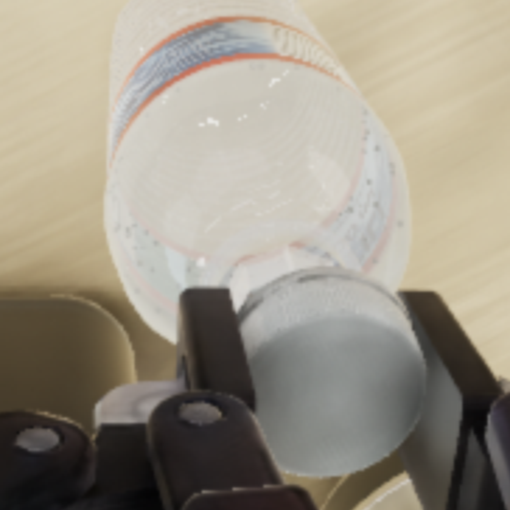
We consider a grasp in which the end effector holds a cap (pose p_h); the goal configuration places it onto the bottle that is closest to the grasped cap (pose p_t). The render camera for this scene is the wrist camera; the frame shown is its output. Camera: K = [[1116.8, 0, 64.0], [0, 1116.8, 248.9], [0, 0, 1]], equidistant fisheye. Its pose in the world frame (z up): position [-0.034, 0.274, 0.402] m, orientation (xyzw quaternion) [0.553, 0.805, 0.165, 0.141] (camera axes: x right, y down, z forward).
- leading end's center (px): x=318, y=354
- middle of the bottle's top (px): x=290, y=327
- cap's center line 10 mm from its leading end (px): x=329, y=391
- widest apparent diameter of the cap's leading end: 197 px
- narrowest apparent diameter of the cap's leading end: 167 px
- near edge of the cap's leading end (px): x=293, y=270
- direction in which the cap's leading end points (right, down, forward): [0.04, -0.42, 0.91]
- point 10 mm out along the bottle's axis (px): x=298, y=357
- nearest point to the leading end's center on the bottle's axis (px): x=314, y=418
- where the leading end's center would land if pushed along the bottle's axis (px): x=291, y=269
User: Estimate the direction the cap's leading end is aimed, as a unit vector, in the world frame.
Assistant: [0.01, 0.00, -1.00]
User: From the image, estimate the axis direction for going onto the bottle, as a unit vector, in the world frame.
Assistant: [0.00, 0.00, -1.00]
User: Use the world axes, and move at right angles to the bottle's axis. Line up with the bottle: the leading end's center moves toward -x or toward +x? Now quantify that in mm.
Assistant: +x, 10.0 mm
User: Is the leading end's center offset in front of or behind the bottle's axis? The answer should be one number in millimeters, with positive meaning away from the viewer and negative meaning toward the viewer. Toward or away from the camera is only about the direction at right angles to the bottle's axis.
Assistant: -10.6
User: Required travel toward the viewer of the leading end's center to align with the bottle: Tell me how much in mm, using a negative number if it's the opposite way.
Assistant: -10.6
